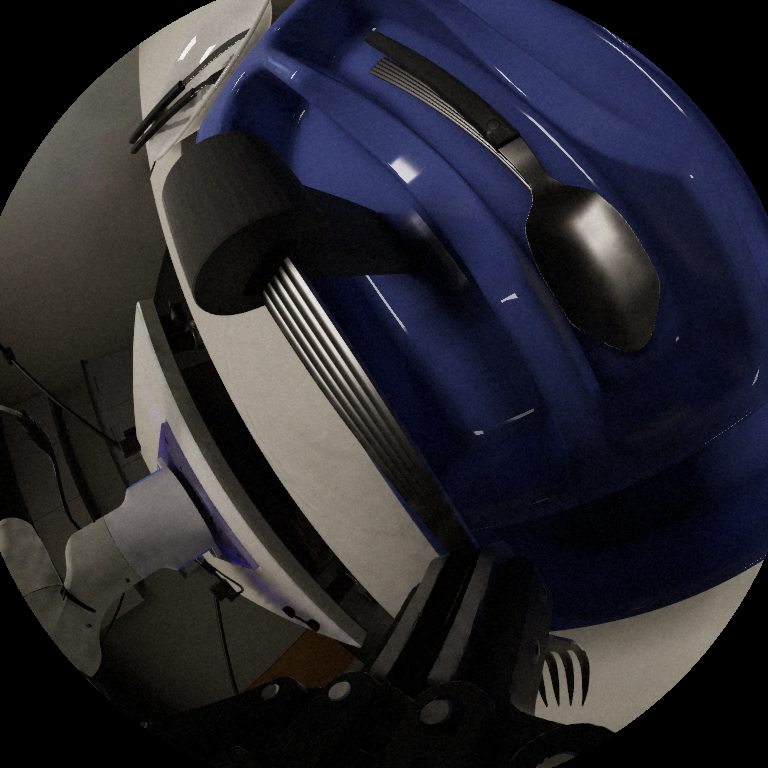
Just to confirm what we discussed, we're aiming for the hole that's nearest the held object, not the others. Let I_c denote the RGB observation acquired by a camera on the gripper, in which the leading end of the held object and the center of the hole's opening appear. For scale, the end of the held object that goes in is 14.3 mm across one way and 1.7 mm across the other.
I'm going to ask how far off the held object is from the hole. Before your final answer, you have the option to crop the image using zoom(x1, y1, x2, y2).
zoom(140, 150, 470, 480)
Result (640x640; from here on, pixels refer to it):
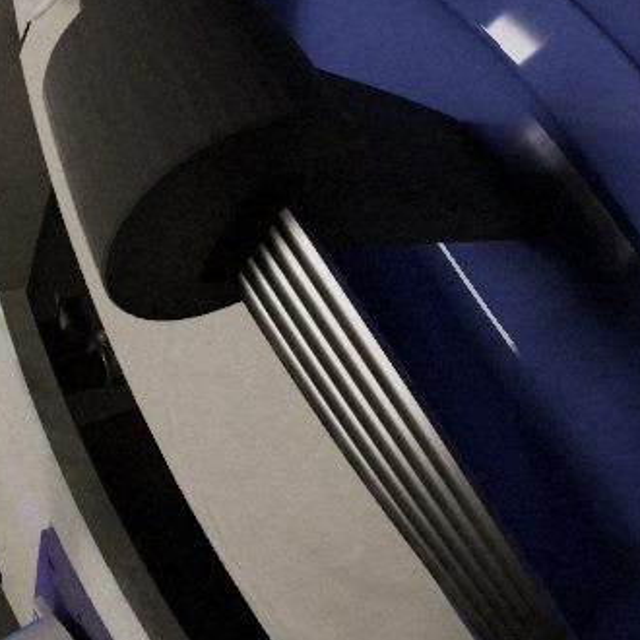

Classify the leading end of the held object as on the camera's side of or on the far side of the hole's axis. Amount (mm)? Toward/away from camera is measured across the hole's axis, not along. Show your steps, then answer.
Leading end at [256, 241], hole at [245, 231]
Gap along the axis ≈ 1.7 mm
Pushed straight in, it lands at [250, 231]
Its miss has a component of 3.1 px away from the camera
Scale that way ≈ 4.21 px/mm
Offset = 3.1 / 4.21 = 0.7 mm
Answer: Far side, 0.7 mm

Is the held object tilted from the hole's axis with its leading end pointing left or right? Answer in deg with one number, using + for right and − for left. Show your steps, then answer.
Leading end at [256, 241]
30 mm back along its center line: [397, 452]
If it were straight, that would be at [384, 460]
The difference has a component of 15.3 px right
At about 9.4 px/mm, that's 15.3 / 9.4 = 1.6 mm
Its tail end leans asin(1.6 / 30) = 3° that way, so its leading end points left
Answer: -3

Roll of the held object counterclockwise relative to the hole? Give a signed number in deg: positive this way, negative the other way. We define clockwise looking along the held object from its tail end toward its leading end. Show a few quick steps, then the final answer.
Across its leading end, its midline runs from [232, 281] to [285, 198]
Matched to the hole, that would run from [231, 281] to [285, 198]
So it's rolled about 0°
Answer: 0

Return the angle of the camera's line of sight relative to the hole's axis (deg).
59 degrees

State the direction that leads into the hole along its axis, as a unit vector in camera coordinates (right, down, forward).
[-0.53, -0.85, 0.00]

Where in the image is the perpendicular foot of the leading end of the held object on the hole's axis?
[250, 241]
